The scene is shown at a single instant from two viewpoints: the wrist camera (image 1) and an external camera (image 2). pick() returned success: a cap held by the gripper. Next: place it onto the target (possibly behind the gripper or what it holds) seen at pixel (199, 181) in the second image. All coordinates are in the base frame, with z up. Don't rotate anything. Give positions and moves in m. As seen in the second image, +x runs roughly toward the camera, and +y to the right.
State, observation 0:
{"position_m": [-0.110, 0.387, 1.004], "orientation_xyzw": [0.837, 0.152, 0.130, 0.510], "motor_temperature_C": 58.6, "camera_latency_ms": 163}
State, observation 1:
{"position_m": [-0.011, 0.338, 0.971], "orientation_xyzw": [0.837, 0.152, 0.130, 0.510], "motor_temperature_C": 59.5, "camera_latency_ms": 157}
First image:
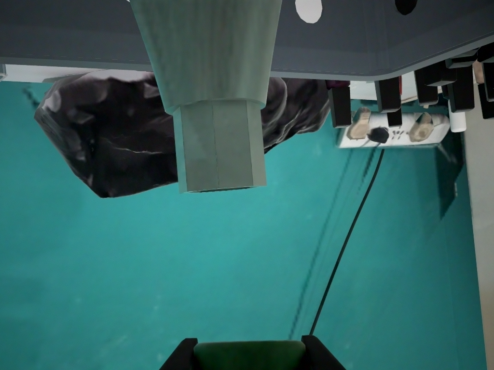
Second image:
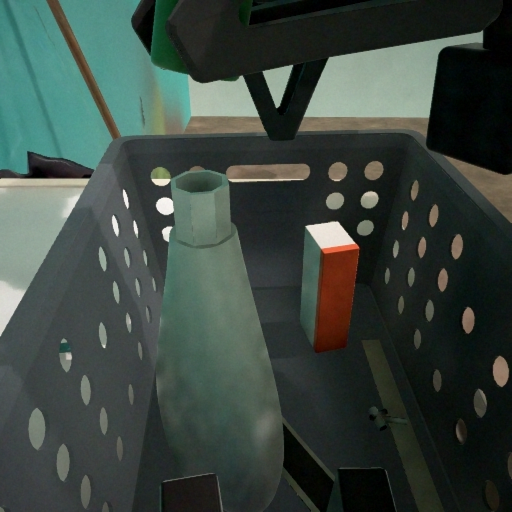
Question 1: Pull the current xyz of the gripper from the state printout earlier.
[-0.011, 0.338, 0.971]
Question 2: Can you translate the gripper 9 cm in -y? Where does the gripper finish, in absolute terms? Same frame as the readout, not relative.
[-0.011, 0.248, 0.971]
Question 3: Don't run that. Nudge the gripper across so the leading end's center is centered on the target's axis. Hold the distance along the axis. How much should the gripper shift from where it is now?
[-0.003, -0.001, 0.000]
